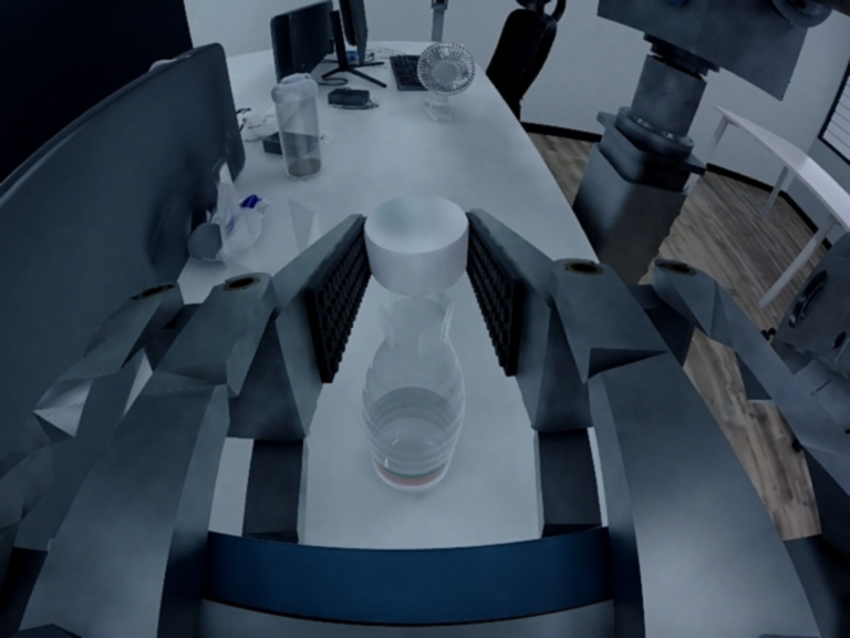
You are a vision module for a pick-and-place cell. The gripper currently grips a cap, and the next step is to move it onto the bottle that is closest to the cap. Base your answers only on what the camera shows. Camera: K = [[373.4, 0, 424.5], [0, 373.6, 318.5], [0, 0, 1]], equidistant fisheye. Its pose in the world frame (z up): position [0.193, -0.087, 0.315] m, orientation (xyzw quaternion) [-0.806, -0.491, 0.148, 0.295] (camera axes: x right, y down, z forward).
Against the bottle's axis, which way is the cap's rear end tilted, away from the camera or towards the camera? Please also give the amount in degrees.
Away, 2°
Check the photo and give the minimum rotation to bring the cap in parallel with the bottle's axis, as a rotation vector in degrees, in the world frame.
[-3, 4, 0]
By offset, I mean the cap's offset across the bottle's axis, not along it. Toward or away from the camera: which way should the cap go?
Toward the camera
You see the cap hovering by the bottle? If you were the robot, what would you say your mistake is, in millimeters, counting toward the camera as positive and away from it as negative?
-4 mm
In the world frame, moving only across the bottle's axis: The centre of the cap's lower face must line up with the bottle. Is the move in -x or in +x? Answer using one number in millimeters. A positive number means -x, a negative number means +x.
-3
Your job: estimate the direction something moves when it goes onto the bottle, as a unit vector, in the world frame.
[0.00, 0.00, -1.00]
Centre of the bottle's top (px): (416, 303)
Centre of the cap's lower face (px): (418, 264)
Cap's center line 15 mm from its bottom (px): (416, 229)
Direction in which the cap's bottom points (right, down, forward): [0.03, 0.64, 0.76]
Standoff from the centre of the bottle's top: 16 mm
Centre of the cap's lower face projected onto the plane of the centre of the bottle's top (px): (416, 295)
